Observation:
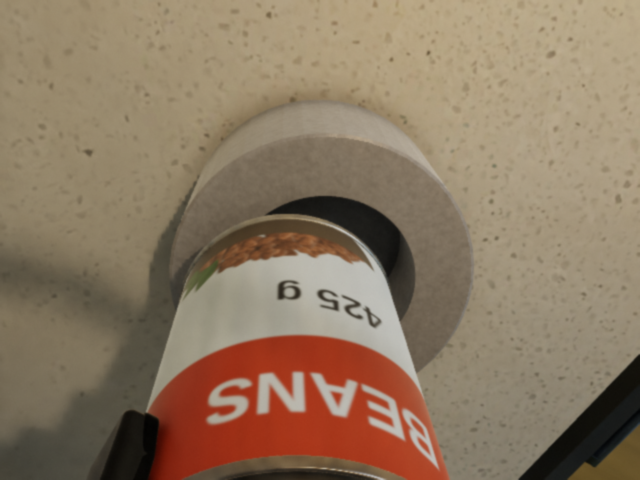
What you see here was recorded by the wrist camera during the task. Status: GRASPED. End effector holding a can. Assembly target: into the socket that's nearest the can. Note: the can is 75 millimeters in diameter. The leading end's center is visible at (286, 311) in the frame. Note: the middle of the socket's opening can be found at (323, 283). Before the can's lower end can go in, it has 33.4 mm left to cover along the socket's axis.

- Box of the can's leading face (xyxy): [180, 213, 392, 396]
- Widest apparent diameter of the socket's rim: 185 px
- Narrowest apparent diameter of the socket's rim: 163 px
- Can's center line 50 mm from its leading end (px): (287, 403)
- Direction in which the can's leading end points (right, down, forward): [-0.05, -0.41, 0.91]
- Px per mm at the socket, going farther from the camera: 2.2
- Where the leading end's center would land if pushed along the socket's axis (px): (287, 269)
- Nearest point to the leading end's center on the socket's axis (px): (327, 326)
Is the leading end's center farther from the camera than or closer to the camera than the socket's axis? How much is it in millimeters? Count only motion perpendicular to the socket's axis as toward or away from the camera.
Closer, 7.2 mm
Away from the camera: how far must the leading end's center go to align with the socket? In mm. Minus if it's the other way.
7.2
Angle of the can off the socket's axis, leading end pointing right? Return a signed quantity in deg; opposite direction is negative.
0
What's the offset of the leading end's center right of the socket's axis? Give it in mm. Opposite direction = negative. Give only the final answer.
-14.3
